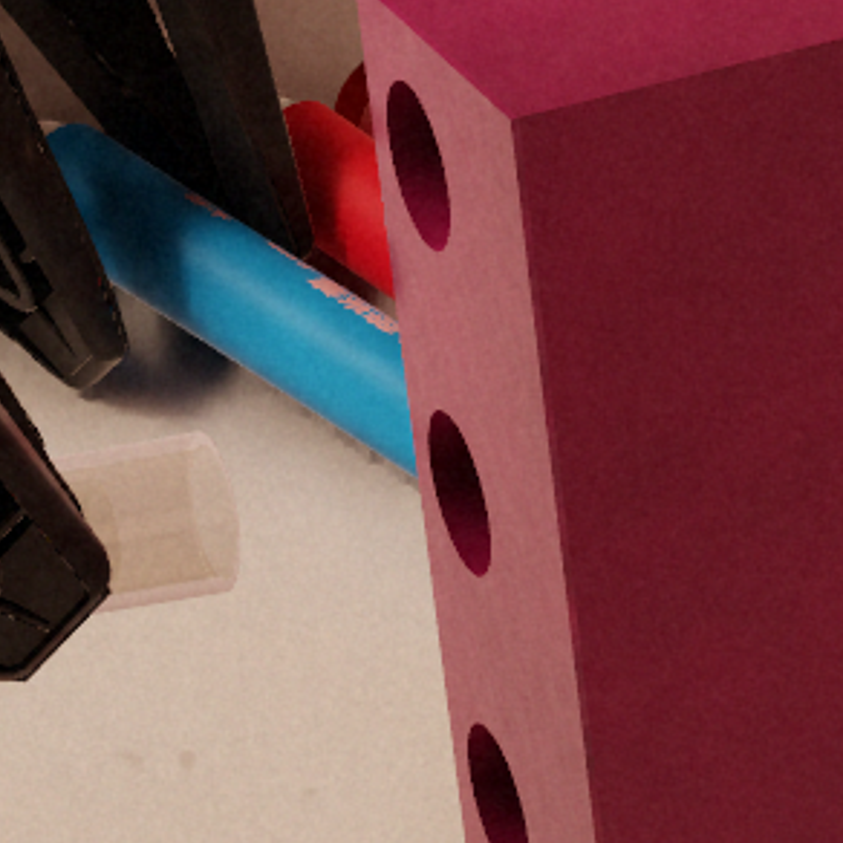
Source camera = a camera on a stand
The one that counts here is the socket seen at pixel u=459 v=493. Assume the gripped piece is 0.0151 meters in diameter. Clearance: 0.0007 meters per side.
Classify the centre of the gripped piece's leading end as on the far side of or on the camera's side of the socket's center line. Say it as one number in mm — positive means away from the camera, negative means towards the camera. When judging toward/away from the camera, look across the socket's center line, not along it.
-11.4
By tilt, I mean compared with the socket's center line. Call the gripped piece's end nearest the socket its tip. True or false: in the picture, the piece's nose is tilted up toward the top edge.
False
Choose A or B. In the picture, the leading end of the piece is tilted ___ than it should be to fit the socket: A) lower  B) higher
A
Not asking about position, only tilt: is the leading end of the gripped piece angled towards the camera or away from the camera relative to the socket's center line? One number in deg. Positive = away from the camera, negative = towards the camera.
3.3
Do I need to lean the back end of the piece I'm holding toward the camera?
No.
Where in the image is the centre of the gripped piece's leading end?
(214, 511)
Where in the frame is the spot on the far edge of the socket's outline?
(437, 499)
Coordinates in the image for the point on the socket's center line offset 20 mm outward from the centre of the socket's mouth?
(262, 546)
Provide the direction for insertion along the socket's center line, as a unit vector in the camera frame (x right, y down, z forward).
[0.91, -0.24, 0.34]
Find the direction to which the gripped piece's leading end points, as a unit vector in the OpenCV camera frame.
[0.90, -0.16, 0.40]
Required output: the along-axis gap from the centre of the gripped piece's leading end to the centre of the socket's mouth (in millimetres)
26.3 mm
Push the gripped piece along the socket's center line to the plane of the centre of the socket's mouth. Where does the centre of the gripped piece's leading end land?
(479, 441)
